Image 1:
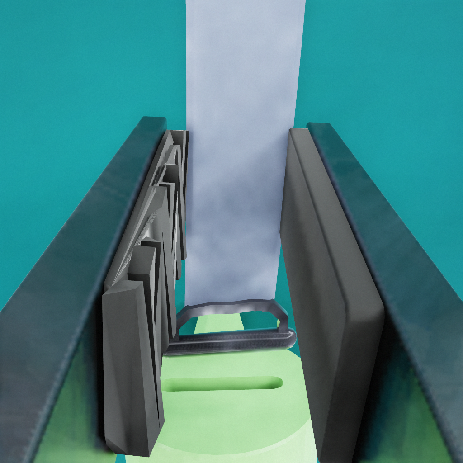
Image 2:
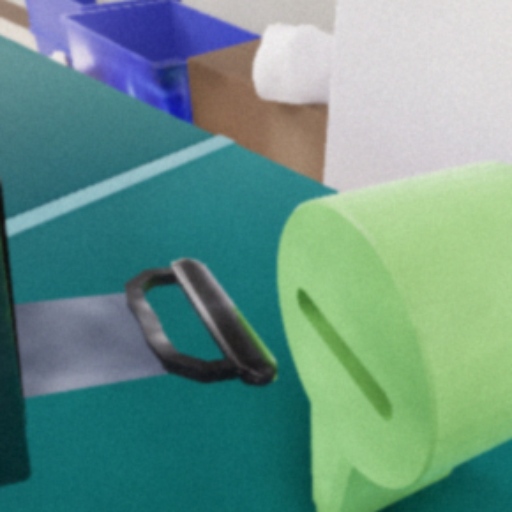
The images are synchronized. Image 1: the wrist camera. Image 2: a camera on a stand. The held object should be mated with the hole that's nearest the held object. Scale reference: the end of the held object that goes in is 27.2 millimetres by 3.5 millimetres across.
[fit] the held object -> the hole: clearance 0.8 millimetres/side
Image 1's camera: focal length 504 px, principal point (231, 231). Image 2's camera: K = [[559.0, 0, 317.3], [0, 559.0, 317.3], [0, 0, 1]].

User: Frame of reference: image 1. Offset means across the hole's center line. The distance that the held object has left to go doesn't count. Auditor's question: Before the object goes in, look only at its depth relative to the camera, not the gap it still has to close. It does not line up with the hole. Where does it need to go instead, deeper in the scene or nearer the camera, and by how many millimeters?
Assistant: Deeper in the scene, 12.2 mm
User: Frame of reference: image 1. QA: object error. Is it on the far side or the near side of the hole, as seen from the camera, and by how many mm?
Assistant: Near side, 12.2 mm
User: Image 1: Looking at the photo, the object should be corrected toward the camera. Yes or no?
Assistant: No
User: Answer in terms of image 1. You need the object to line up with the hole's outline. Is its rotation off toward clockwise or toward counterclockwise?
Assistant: It's off toward counterclockwise.
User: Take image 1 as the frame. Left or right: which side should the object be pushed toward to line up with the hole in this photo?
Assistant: left
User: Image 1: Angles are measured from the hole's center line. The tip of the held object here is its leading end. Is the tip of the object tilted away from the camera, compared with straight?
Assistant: Yes
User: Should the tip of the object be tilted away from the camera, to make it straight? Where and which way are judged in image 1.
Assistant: No
